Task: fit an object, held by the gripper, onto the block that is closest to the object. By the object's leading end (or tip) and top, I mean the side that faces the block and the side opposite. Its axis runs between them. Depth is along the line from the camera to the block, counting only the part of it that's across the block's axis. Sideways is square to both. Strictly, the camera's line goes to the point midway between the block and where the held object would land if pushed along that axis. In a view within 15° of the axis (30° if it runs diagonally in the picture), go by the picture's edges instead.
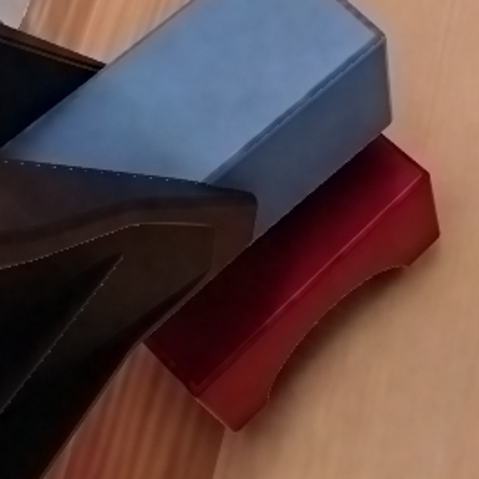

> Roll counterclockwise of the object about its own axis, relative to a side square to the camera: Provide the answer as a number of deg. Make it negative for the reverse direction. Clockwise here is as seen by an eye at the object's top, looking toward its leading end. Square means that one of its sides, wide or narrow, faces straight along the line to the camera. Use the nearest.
+17
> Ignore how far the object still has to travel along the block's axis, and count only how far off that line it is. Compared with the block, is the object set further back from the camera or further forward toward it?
Further back
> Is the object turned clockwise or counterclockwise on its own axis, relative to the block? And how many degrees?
Clockwise, 2 deg
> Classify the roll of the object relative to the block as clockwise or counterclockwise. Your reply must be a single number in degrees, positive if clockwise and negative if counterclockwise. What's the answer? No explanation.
+2
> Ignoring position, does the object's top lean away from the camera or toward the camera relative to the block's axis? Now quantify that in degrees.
Toward, 3 deg
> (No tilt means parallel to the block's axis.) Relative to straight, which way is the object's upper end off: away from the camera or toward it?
Its upper end is off toward the camera.
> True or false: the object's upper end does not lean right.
false
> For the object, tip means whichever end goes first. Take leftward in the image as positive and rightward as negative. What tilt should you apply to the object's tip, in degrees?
-3°
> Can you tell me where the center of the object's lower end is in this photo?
(221, 178)
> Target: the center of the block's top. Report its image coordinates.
(264, 232)
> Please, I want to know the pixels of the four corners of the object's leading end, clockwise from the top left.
(42, 235), (296, 30), (396, 122), (137, 344)
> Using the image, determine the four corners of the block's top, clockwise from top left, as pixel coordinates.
(94, 292), (326, 83), (433, 172), (194, 399)
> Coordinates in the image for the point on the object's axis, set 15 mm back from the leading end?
(202, 138)
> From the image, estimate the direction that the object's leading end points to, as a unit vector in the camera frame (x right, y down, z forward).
[0.07, 0.36, 0.93]
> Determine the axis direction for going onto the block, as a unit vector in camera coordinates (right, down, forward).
[0.13, 0.38, 0.91]
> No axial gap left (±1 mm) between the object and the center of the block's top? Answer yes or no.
No
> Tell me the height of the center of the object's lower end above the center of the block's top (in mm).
12.8 mm
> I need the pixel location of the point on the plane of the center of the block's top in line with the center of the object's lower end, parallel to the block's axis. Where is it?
(239, 209)
